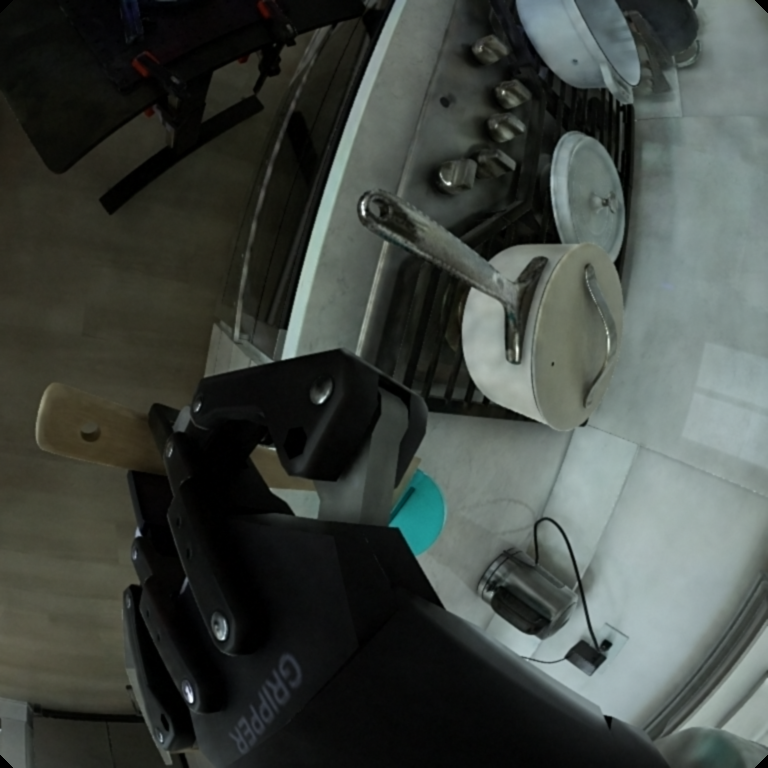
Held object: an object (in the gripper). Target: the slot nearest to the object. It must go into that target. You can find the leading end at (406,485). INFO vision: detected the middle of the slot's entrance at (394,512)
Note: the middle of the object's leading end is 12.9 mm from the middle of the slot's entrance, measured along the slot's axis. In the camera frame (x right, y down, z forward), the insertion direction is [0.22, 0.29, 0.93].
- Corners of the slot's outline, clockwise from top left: (411,485), (415,488), (378,538), (374,535)
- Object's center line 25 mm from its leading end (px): (394,484)
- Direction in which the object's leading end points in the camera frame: [0.46, 0.28, 0.84]
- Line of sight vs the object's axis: 23.9°
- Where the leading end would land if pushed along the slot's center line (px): (408,485)
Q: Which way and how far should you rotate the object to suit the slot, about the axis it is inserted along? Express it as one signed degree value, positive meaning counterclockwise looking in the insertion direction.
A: -3.8°
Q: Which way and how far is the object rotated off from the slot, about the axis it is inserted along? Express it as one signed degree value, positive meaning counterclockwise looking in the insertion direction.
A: +3.8°
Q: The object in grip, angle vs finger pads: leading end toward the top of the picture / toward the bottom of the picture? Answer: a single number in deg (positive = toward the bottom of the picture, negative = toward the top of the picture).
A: 0.4
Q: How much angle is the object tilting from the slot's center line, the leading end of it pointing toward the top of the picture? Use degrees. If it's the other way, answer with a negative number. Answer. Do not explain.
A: -1.1
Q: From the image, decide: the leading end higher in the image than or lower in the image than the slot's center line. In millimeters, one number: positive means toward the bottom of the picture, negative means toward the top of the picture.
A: -26.4
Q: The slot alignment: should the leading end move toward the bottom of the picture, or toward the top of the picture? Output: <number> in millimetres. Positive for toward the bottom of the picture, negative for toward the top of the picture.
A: 26.4
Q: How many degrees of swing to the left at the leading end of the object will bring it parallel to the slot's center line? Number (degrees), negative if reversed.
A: 14.7
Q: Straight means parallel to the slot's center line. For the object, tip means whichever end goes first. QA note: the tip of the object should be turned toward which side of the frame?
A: Left
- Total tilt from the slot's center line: 14.7°
